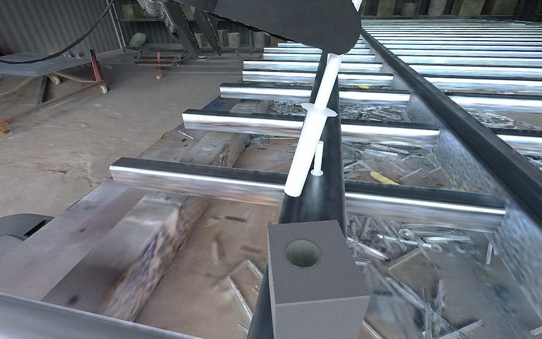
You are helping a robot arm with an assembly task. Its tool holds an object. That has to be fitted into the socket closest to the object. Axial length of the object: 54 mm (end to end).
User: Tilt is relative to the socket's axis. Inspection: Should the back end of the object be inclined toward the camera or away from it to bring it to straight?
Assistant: The back end should be inclined 5.1° toward the camera.
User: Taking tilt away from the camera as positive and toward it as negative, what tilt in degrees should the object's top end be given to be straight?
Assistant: -5.1°
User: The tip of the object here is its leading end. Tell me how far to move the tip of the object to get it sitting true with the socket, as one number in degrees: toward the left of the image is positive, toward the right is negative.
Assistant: -13.3°
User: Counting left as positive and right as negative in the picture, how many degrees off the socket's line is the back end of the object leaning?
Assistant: -13.3°
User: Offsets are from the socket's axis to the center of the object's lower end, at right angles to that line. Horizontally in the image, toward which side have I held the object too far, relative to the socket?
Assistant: The left.
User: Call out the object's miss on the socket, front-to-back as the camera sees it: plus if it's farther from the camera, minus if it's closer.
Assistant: +1 mm
